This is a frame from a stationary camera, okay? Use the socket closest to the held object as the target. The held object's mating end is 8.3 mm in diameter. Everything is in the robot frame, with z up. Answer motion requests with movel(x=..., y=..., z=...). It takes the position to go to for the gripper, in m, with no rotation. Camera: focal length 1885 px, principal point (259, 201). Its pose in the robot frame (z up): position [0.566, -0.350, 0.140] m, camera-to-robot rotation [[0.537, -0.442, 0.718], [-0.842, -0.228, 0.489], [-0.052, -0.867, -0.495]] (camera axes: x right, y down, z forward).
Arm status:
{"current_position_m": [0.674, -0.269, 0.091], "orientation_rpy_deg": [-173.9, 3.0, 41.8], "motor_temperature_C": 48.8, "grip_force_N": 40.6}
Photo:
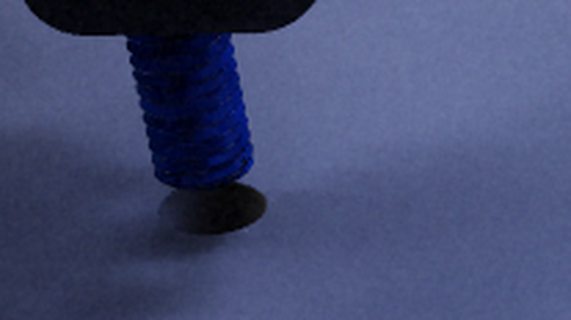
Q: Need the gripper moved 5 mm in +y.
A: movel(x=0.674, y=-0.264, z=0.091)
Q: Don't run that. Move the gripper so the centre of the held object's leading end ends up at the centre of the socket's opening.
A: movel(x=0.677, y=-0.267, z=0.085)
